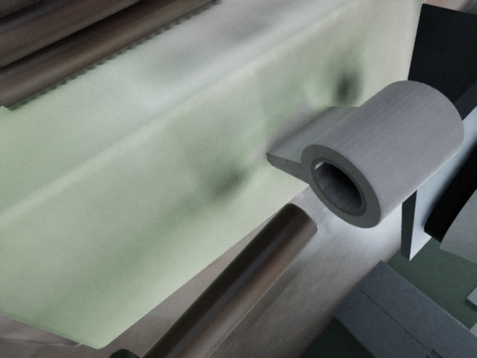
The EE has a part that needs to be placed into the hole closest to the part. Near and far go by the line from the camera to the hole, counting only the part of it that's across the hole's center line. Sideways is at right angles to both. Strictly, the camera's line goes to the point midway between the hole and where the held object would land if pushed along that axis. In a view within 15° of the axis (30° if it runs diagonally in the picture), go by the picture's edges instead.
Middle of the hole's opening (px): (336, 187)
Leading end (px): (303, 216)
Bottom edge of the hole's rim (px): (358, 211)
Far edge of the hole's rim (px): (326, 195)
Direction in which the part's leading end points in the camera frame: [0.69, -0.69, 0.22]
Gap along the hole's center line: 14 mm
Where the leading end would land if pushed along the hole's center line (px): (337, 188)
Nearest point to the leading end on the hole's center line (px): (302, 215)

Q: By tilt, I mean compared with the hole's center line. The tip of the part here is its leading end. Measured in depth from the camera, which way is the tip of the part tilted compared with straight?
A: Toward the camera

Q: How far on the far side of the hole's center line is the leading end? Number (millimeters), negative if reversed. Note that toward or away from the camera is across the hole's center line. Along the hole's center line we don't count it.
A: 0

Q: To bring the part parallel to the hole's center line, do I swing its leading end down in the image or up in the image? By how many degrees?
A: Down, 8 deg

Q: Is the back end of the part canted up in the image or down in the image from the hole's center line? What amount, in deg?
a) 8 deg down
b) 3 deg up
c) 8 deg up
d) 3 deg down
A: a

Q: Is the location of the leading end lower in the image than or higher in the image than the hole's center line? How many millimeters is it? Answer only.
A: 0 mm
